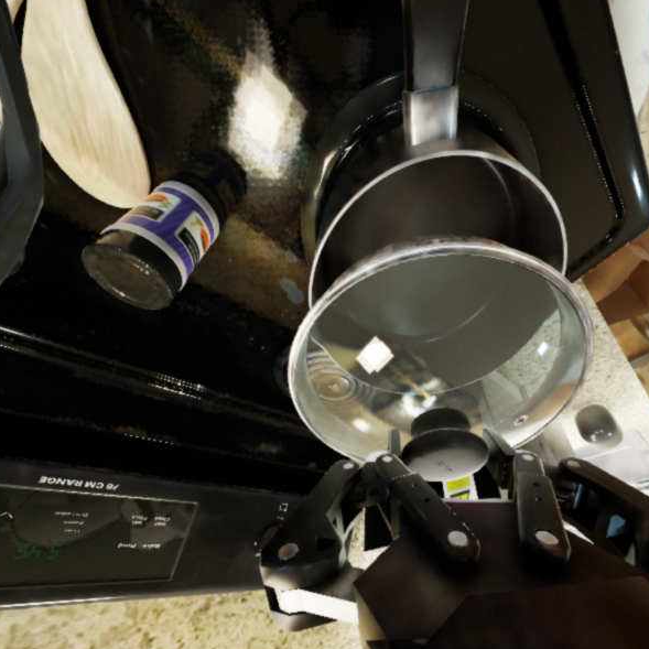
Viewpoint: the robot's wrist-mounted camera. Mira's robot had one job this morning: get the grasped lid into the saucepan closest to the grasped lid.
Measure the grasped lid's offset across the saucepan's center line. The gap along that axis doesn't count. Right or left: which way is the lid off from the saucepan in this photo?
It's off to the left.
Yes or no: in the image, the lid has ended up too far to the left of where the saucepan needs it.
Yes
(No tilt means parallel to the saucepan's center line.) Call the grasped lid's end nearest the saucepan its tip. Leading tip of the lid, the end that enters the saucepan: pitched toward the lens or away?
Away
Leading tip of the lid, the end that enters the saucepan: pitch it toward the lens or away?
Toward the lens
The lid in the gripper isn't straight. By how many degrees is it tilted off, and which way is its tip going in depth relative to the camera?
8°, tip away from the camera
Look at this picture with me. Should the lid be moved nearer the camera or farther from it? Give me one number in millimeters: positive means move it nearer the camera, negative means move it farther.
+17.5 mm
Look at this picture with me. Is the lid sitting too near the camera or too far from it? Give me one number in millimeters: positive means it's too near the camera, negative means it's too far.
-17.5 mm
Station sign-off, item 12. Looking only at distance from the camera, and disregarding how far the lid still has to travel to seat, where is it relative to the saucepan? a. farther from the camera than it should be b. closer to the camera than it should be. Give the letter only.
a
